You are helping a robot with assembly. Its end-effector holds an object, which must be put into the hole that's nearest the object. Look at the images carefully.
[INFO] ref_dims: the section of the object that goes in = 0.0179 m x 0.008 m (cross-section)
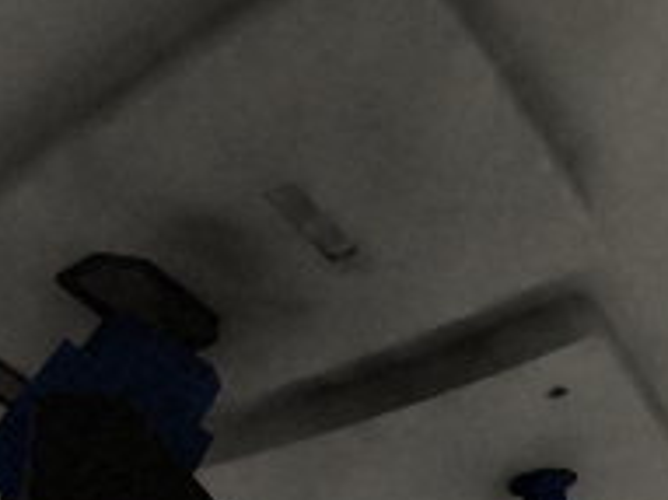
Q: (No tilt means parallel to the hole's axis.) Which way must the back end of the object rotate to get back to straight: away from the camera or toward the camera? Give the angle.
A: Away from the camera, 7.7°
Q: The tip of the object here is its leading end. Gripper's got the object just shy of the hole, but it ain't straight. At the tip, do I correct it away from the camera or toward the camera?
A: Toward
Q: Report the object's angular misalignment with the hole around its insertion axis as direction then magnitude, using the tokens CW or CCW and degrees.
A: CCW 25.0
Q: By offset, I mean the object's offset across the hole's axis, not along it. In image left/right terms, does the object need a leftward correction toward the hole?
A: Yes
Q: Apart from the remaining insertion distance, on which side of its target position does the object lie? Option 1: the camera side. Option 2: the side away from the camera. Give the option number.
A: 2
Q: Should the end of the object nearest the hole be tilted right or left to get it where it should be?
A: left
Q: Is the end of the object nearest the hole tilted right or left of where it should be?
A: right
